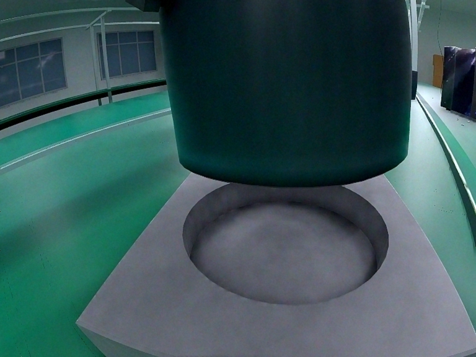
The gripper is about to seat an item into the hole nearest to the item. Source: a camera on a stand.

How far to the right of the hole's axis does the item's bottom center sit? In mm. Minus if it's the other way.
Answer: 0.7
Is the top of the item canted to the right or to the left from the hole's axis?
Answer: left
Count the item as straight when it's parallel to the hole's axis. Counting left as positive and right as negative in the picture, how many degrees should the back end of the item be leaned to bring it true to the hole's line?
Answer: -4°
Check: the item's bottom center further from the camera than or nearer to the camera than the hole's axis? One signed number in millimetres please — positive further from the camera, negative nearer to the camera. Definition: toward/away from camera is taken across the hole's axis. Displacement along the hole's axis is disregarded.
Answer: 4.2
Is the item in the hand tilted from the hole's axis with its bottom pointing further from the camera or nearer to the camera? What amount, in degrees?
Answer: nearer, 5°
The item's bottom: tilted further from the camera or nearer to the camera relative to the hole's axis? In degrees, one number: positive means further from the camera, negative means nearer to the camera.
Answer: -5
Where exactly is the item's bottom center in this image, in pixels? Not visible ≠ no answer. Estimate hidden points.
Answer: (292, 145)
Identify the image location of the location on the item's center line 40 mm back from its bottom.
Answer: (283, 16)
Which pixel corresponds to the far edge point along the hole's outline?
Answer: (289, 174)
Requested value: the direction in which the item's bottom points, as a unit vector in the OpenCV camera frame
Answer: [0.09, 0.94, 0.34]
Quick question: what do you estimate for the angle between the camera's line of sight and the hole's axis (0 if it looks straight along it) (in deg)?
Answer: 55°
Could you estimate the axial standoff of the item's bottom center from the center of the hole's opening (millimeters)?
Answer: 24.3 mm
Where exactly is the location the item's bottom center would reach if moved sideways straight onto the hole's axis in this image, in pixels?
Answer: (290, 149)
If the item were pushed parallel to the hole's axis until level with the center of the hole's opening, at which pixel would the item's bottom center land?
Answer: (289, 211)
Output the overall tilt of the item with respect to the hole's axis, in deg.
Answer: 6°
